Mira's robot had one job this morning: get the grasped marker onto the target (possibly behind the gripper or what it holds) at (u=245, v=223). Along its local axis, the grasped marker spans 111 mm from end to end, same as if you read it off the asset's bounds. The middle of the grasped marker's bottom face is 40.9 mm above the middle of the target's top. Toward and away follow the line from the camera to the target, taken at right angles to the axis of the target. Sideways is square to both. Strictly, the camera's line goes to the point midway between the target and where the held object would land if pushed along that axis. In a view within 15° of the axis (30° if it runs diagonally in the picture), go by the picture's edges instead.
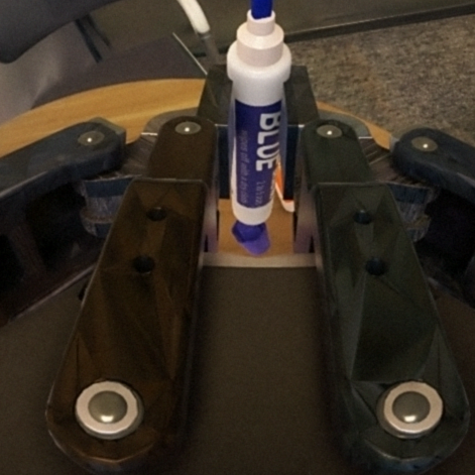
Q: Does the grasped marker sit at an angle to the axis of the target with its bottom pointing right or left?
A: Left
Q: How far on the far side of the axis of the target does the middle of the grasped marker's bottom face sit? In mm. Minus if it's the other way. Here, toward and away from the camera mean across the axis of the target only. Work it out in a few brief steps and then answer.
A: Bottom at (252, 208), target at (245, 223)
Gap along the axis ≈ 40.9 mm
Pushed straight on, it lands at (271, 243)
Its miss has a component of 30.1 px to the near side
Scale that way ≈ 1.62 px/mm
Offset = 30.1 / 1.62 = 18.6 mm
Final answer: -18.6
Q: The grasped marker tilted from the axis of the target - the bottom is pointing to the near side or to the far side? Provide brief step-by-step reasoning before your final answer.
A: Bottom at (252, 208)
50 mm back along its center line: (255, 143)
If it were straight, that would be at (216, 140)
The difference has a component of 17.8 px to the near side
At about 2.19 px/mm, that's 17.8 / 2.19 = 8.1 mm
Its tail end leans asin(8.1 / 50) = 9° that way, so its bottom points to the far side
Final answer: Far side
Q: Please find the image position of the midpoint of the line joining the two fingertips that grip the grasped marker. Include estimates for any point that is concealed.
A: (257, 96)
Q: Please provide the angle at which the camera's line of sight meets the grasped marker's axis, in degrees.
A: 26 deg
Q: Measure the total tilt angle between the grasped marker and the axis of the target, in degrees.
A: 16 deg
